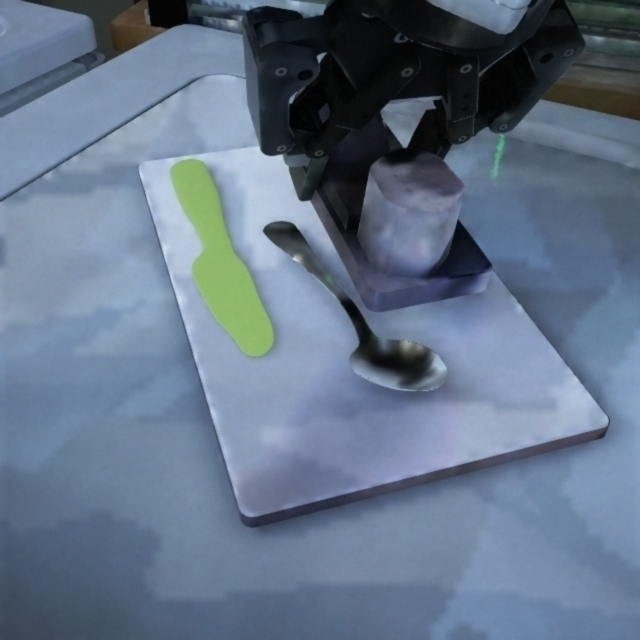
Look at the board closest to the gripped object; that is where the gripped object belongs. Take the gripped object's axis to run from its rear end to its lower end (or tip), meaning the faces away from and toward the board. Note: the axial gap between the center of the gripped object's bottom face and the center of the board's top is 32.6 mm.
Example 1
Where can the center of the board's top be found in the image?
(330, 266)

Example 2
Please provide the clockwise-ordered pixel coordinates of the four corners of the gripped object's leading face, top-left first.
(271, 132), (373, 124), (492, 294), (369, 312)

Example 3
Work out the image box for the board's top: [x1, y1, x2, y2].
[136, 128, 622, 517]

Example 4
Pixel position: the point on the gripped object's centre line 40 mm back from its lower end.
(385, 133)

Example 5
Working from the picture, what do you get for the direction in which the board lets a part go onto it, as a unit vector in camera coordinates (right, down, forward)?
[-0.01, 0.77, 0.64]

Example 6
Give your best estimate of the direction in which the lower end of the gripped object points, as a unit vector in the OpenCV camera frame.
[-0.12, 0.72, 0.68]

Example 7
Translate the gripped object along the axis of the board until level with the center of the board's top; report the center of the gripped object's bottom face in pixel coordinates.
(367, 260)

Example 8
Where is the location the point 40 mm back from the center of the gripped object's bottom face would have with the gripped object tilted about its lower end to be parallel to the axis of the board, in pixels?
(376, 129)

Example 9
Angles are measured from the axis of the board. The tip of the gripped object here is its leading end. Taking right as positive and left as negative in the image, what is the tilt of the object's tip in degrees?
-6°

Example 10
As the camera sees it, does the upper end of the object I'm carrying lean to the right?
Yes

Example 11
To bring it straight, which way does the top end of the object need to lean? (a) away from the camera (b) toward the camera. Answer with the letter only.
a

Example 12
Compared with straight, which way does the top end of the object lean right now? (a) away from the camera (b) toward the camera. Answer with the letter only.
b

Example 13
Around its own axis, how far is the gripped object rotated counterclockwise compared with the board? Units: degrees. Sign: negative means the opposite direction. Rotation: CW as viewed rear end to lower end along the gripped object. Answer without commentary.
1

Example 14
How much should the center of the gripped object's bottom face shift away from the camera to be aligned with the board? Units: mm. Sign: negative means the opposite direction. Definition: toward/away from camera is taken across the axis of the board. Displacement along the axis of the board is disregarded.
-6.1

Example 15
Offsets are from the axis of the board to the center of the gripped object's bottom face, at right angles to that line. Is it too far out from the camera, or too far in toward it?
Too far out from the camera, 6.1 mm.

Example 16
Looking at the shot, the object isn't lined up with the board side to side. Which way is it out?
Right

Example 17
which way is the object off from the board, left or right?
right

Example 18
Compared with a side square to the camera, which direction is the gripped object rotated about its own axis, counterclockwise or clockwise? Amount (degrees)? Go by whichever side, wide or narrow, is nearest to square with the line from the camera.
counterclockwise, 28°
